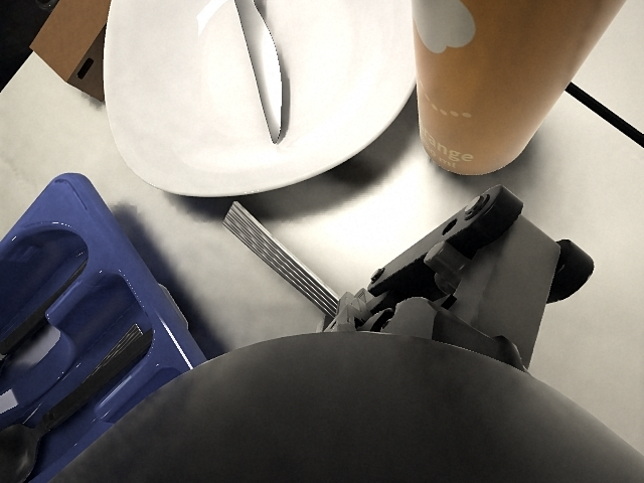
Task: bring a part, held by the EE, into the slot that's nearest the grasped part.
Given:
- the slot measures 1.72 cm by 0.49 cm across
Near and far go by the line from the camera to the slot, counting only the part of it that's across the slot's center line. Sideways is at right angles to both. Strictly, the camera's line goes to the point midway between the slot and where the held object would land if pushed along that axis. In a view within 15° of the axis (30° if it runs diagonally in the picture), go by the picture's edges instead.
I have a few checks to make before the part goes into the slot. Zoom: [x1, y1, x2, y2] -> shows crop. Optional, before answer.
[0, 0, 370, 370]
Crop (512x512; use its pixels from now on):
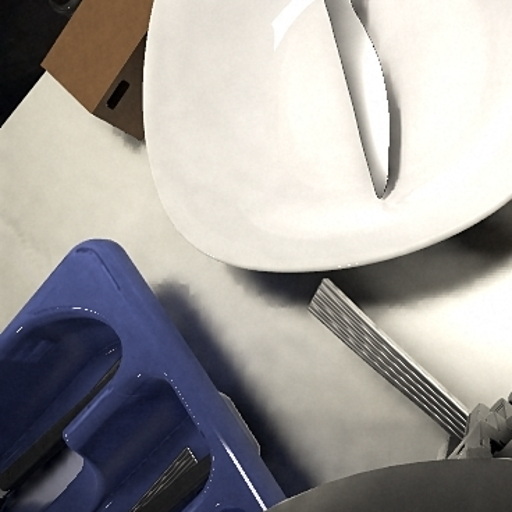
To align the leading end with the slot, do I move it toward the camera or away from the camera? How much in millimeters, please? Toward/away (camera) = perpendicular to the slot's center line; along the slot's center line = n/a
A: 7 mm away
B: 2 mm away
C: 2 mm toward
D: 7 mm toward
A
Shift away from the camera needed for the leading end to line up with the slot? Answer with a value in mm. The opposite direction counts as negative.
7
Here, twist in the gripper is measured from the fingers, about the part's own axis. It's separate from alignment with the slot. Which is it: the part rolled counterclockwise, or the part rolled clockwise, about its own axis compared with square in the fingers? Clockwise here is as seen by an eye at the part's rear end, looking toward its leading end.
counterclockwise
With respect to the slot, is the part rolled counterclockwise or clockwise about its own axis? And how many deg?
11 deg counterclockwise
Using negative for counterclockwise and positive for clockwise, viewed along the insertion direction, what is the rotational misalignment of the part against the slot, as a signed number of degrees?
-11°
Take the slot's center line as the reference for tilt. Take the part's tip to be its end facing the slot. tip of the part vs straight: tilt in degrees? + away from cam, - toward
+3°
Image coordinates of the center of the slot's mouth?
(117,94)
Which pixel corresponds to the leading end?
(316,292)
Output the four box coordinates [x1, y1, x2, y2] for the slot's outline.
[104, 78, 130, 110]
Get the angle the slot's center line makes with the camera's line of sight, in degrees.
32
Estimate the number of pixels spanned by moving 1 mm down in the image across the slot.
1.9
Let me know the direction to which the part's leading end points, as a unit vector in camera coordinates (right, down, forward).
[-0.71, -0.60, 0.36]
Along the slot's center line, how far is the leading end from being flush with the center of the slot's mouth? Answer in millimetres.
178 mm
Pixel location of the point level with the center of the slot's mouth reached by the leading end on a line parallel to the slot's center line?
(100,91)
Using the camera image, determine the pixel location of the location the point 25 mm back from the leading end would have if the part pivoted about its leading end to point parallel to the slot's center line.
(356,330)
